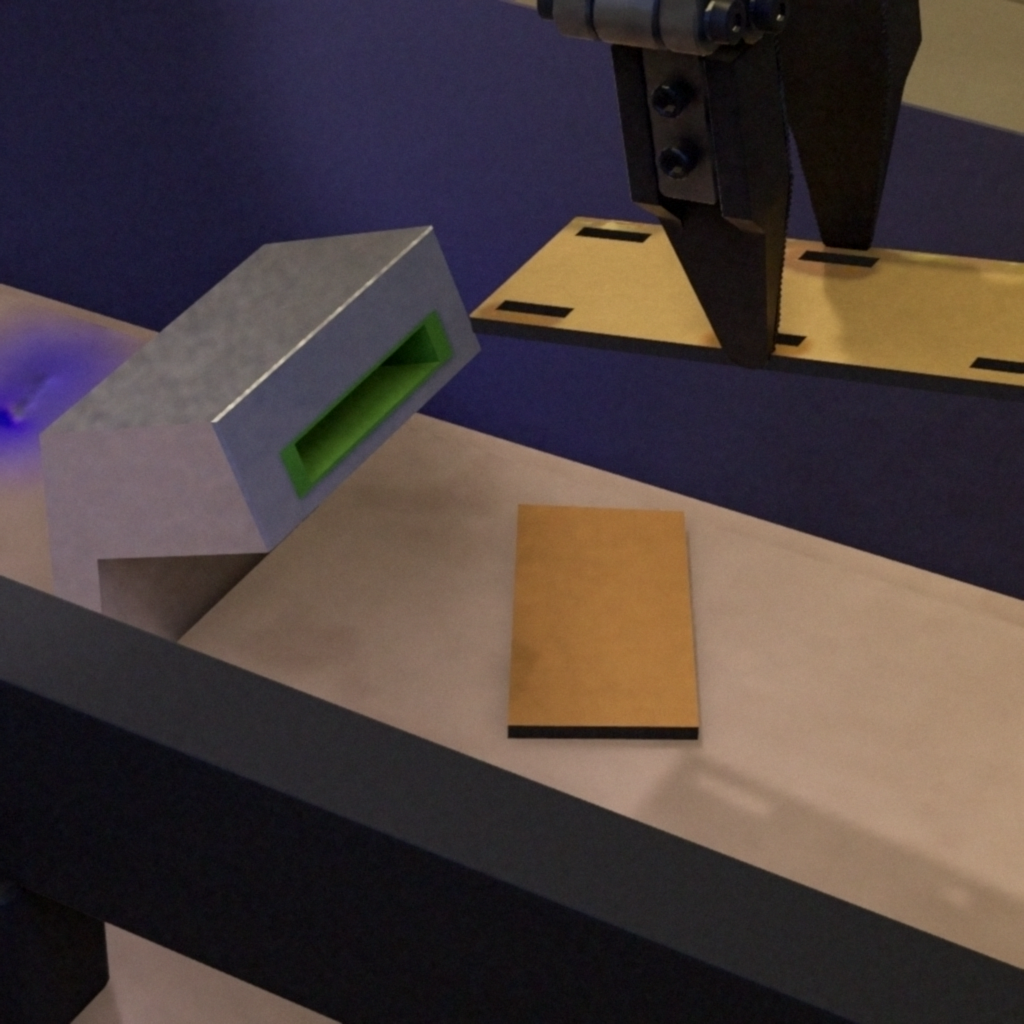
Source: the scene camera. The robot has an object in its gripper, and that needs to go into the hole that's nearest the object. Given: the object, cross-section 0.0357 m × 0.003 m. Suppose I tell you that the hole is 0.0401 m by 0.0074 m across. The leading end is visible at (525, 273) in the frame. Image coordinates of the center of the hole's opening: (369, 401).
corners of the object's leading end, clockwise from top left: (468, 316), (576, 216), (579, 232), (471, 332)
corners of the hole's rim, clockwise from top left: (294, 444), (424, 323), (439, 361), (311, 483)
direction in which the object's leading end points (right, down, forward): [-0.85, -0.13, 0.51]
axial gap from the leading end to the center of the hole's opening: 24.2 mm
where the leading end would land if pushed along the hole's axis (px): (411, 284)
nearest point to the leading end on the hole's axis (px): (483, 393)
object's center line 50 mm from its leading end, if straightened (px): (779, 248)
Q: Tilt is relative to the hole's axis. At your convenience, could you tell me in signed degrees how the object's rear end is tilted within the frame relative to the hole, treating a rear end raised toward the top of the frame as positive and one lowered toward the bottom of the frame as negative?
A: -10°
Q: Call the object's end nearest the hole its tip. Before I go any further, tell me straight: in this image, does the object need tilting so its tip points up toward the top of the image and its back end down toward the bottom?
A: No
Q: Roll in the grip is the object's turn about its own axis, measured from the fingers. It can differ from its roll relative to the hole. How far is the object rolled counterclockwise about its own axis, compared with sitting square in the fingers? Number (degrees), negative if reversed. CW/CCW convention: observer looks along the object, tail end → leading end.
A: -2
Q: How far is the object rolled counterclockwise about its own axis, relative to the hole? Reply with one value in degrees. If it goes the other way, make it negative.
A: -1
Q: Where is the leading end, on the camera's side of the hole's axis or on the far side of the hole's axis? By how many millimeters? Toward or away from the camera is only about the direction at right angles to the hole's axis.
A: far side, 13.9 mm
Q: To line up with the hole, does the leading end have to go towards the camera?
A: yes
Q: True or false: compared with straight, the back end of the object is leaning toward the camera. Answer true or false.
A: false
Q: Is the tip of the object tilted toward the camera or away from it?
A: toward
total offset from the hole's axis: 23.5 mm
